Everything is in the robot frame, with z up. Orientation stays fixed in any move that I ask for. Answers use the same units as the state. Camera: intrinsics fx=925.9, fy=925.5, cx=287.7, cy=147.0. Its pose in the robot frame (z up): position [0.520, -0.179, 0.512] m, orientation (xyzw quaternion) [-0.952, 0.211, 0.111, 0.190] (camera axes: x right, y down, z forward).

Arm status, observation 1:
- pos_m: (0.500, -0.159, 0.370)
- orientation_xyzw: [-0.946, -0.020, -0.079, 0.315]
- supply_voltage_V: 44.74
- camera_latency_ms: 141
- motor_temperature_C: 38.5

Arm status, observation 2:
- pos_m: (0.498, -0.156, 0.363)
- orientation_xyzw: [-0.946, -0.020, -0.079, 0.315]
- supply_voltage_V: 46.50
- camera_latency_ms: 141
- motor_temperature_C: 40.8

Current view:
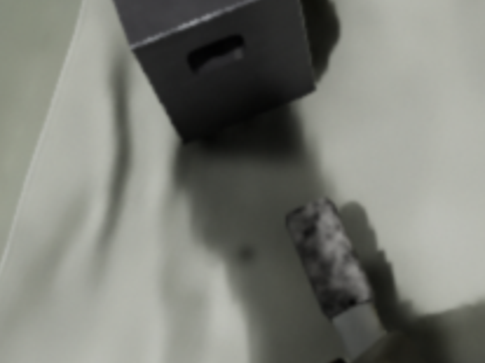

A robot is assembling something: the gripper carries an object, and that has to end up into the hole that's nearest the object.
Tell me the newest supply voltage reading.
46.50 V
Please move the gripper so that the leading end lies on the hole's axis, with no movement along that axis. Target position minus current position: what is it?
(-0.003, 0.000, 0.007)
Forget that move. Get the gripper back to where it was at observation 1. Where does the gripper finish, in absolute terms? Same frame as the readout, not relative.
(0.500, -0.159, 0.370)
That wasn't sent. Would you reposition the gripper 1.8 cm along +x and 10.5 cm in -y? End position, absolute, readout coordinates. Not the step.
(0.516, -0.261, 0.363)
